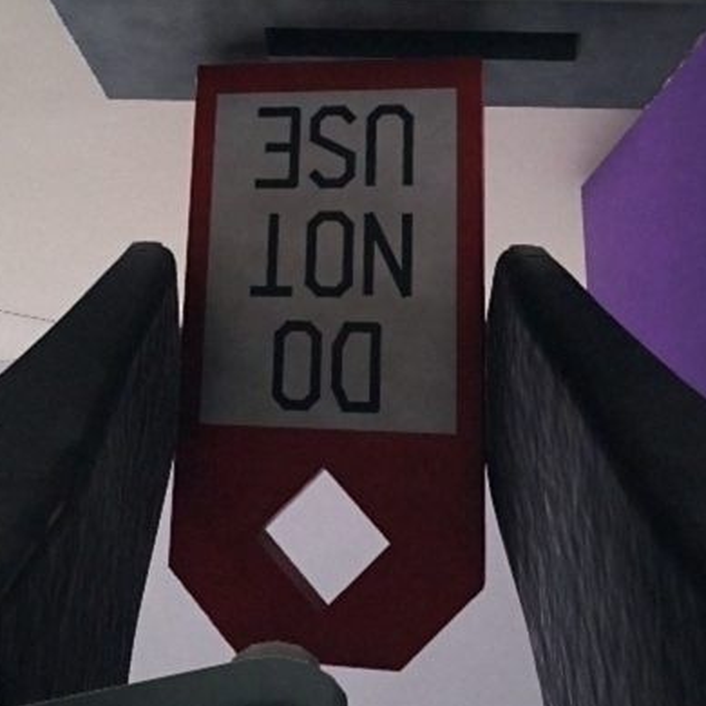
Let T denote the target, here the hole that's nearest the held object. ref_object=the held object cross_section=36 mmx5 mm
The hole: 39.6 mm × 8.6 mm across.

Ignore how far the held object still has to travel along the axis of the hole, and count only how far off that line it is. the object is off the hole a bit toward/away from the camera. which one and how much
away, 1.5 mm

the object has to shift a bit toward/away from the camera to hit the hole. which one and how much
toward, 1.5 mm

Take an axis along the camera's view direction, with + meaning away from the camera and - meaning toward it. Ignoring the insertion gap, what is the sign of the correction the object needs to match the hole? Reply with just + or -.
-

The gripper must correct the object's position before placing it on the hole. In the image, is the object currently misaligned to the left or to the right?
To the left

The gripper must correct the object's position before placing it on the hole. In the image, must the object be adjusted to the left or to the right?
To the right

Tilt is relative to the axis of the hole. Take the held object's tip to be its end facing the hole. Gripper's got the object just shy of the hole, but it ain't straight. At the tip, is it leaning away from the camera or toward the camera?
Toward

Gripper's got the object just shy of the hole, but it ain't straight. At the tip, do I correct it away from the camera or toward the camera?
Away

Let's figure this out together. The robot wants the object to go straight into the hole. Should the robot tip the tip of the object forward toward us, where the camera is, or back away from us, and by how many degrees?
Back away from us, 7 degrees.
